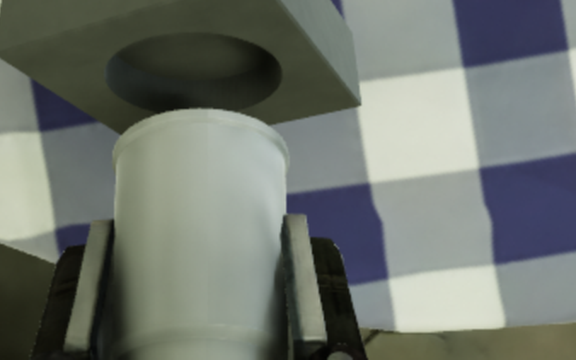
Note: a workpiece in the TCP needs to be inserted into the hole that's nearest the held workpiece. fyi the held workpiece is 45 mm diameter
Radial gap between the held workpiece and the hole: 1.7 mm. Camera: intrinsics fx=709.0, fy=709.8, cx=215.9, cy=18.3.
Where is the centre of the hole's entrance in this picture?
[193, 78]
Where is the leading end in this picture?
[200, 158]
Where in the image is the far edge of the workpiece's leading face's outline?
[200, 200]
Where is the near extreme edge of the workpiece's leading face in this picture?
[201, 107]
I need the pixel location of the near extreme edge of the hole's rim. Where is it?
[193, 32]
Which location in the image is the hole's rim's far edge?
[193, 116]
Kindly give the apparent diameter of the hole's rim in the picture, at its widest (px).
178
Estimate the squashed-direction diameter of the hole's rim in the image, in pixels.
84
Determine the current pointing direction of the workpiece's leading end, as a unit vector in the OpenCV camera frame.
[-0.01, -0.74, 0.67]
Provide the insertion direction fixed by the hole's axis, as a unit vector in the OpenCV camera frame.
[-0.01, -0.84, 0.54]
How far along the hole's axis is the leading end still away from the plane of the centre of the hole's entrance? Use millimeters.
22 mm
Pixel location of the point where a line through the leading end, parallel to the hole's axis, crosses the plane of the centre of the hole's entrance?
[201, 80]
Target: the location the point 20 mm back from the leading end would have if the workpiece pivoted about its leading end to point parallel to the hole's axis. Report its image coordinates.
[200, 236]
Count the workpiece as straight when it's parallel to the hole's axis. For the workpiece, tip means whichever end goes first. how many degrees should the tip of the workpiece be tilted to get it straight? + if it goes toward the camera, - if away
+10°
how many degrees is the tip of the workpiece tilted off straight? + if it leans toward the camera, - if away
-10°
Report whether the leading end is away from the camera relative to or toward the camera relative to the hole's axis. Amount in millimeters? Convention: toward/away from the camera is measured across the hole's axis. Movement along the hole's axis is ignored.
1 mm away
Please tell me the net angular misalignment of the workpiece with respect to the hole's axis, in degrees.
10
